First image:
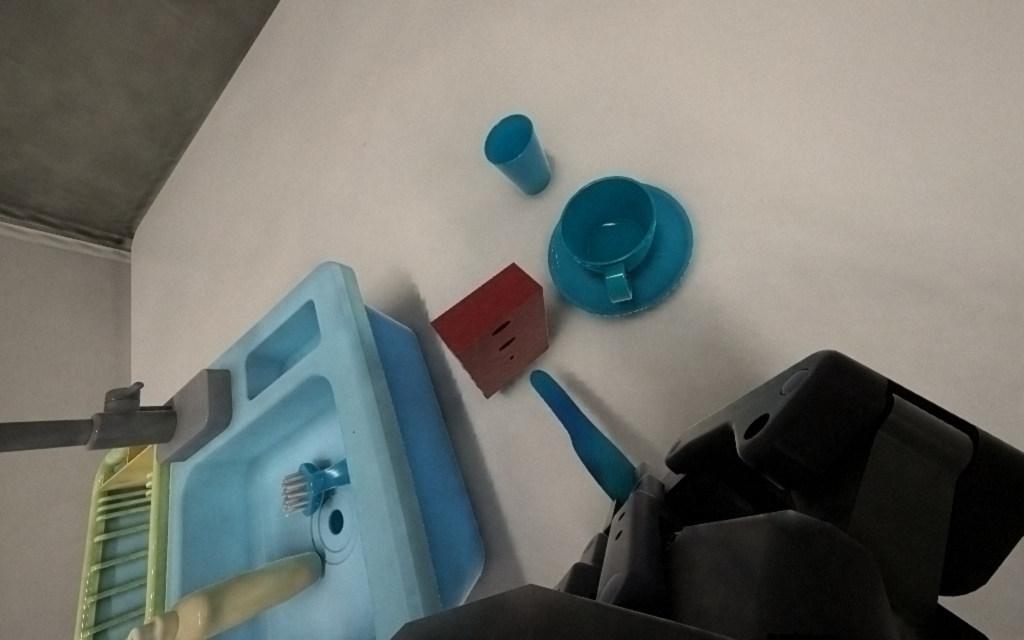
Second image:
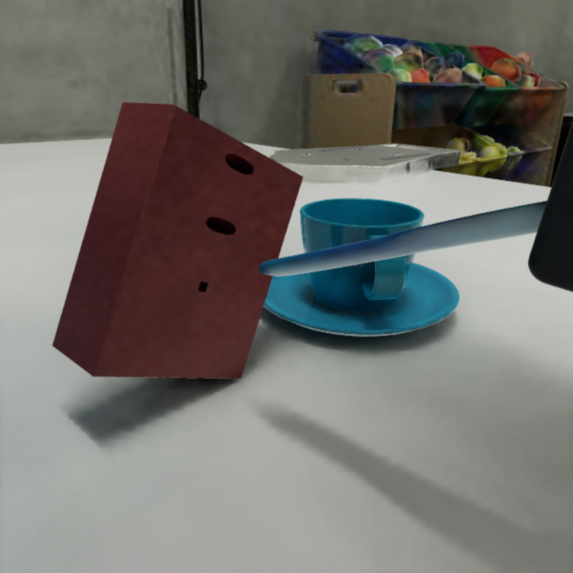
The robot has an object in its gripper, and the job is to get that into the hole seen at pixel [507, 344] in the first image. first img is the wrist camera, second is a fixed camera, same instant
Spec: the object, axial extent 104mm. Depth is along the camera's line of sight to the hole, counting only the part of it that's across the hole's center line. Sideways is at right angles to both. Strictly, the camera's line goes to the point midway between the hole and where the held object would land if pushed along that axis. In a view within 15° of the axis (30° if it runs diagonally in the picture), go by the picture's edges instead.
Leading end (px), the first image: (533, 372)
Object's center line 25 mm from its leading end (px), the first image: (556, 399)
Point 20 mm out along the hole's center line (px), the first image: (528, 367)
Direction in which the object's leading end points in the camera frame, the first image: [-0.45, -0.47, 0.76]
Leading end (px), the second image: (263, 271)
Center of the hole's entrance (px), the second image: (221, 226)
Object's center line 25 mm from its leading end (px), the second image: (329, 258)
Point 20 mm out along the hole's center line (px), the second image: (266, 238)
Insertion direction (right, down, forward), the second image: [-0.74, -0.26, 0.63]
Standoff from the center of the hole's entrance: 21.1 mm
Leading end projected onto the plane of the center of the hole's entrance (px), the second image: (217, 255)
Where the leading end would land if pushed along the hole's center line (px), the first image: (511, 348)
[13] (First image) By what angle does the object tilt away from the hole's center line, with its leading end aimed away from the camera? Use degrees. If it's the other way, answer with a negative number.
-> 21
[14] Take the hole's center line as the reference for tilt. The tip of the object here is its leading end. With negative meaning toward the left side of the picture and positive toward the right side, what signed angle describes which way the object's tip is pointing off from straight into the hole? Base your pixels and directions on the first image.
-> +2°
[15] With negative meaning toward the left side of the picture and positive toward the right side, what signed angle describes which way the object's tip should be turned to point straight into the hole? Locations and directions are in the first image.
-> -2°
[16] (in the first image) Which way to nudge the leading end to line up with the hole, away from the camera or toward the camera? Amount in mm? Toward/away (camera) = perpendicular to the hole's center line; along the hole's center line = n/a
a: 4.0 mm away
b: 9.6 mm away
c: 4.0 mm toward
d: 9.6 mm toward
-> d
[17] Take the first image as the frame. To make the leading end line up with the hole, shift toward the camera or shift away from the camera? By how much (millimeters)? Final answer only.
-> 9.6 mm toward
